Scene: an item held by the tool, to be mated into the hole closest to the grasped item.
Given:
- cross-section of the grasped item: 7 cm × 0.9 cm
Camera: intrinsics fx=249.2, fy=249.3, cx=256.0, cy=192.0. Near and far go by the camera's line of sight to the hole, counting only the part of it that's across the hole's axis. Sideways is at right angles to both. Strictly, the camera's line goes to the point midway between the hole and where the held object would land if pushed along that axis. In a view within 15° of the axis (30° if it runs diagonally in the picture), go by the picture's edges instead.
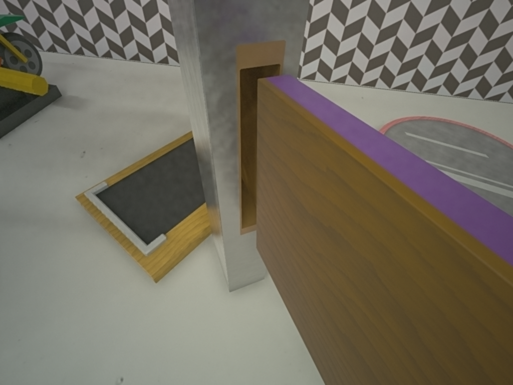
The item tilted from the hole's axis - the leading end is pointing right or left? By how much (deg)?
3.7° left
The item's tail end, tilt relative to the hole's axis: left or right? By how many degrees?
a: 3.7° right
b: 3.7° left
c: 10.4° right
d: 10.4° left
a
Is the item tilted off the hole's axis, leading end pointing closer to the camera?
No
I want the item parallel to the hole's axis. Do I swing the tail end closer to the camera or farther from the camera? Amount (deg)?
6.2° farther
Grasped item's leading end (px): [268, 183]
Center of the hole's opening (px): [255, 170]
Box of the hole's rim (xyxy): [239, 63, 280, 228]
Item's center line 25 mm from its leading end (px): [306, 238]
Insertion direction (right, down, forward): [-0.37, -0.72, 0.59]
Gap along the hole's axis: 7.1 mm
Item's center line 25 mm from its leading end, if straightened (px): [303, 244]
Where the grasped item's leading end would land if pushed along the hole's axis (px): [260, 169]
